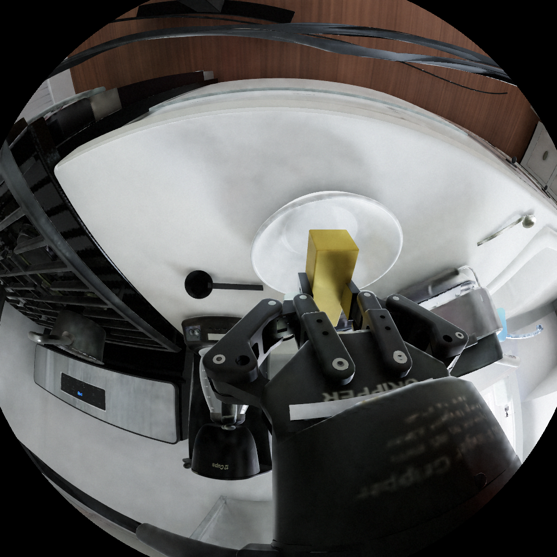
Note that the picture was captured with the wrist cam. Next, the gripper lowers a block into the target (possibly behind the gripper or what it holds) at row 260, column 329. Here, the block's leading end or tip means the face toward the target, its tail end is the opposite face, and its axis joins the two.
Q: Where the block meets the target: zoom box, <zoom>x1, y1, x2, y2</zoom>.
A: <zoom>200, 120, 450, 370</zoom>
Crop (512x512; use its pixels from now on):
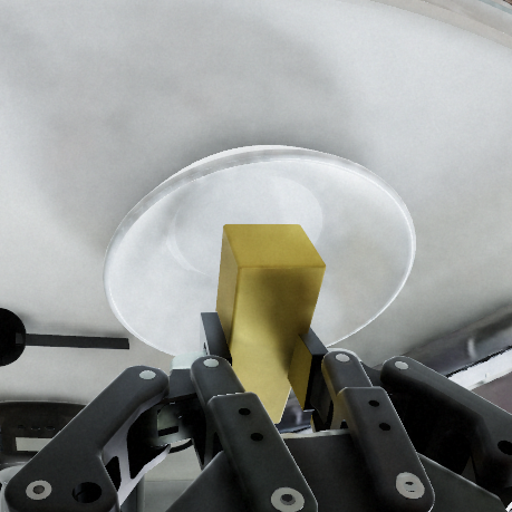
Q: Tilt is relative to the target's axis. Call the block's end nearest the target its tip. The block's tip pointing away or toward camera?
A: away
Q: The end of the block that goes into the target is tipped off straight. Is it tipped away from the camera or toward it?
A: away
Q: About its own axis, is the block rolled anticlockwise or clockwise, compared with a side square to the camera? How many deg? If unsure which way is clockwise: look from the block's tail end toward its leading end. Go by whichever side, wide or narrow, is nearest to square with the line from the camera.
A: 18° clockwise
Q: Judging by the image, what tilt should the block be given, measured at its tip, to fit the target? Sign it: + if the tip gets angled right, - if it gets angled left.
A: 4°
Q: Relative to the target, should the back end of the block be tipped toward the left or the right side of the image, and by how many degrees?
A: Toward the left side, 4 degrees
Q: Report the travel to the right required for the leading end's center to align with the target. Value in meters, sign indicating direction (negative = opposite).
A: +0.0080
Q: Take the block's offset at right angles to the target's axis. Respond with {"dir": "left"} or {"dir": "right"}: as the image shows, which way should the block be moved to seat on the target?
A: {"dir": "right"}
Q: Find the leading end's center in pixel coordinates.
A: [249, 313]
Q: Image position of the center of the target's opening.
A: [264, 288]
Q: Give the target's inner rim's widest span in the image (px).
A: 298
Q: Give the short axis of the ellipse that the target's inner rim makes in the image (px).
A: 196
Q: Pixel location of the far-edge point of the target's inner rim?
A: [274, 359]
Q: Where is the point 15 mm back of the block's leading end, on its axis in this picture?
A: [256, 338]
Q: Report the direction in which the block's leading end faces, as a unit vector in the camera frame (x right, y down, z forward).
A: [-0.02, -0.67, 0.74]
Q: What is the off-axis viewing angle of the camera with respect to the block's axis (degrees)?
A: 42
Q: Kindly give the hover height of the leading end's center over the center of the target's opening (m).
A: 0.0113
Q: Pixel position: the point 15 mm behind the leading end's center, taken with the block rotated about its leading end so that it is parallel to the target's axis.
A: [254, 344]
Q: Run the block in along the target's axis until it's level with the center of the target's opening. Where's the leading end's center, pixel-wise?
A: [245, 291]
